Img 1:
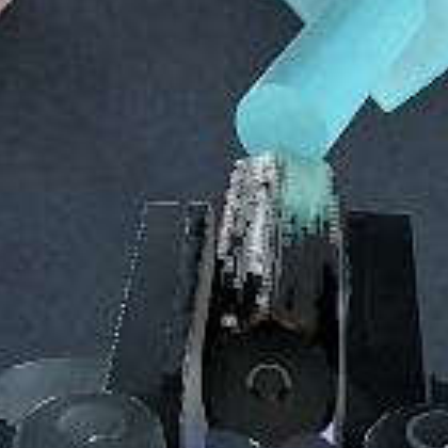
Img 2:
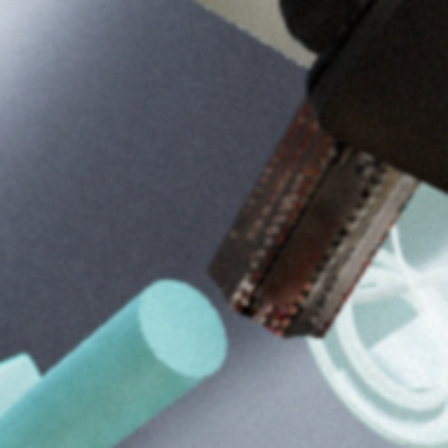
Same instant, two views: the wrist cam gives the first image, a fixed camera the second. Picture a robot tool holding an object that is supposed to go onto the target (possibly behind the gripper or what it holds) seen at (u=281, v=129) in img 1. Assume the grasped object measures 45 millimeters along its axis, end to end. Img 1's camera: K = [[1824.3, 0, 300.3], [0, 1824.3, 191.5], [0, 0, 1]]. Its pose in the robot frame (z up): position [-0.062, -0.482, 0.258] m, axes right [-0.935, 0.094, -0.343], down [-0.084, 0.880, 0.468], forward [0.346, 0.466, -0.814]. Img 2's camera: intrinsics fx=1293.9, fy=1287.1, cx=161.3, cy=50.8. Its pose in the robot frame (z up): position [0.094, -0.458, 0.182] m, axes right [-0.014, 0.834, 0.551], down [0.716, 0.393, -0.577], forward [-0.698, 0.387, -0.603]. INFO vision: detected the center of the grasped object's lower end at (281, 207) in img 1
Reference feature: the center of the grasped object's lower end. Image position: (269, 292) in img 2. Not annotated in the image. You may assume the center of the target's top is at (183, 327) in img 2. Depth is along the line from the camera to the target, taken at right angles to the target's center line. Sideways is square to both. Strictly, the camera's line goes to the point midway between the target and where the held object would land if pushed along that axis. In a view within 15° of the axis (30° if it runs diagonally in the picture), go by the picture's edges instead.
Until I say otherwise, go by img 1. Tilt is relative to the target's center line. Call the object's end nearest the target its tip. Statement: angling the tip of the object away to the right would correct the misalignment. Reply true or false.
true
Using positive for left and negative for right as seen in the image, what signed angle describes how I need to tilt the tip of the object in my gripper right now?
-11°
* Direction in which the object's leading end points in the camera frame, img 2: [-0.42, 0.83, 0.37]
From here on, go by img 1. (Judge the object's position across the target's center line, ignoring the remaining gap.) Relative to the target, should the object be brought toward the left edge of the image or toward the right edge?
It should be brought toward the left edge.
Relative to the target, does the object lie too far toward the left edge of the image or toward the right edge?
It lies too far toward the right edge.
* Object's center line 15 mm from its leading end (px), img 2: (333, 185)
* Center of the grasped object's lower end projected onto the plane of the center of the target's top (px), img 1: (305, 175)
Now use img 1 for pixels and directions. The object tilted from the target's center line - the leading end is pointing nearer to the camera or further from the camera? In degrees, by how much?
Further, 18°
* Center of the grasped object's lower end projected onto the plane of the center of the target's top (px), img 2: (226, 325)
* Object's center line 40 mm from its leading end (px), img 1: (270, 361)
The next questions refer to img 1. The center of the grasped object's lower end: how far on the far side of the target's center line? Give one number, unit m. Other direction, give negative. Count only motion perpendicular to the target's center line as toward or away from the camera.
0.003
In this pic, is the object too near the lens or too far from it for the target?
Too far
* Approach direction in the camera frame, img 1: [0.34, -0.47, 0.81]
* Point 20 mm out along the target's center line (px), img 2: (293, 240)
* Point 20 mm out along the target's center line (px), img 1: (217, 209)
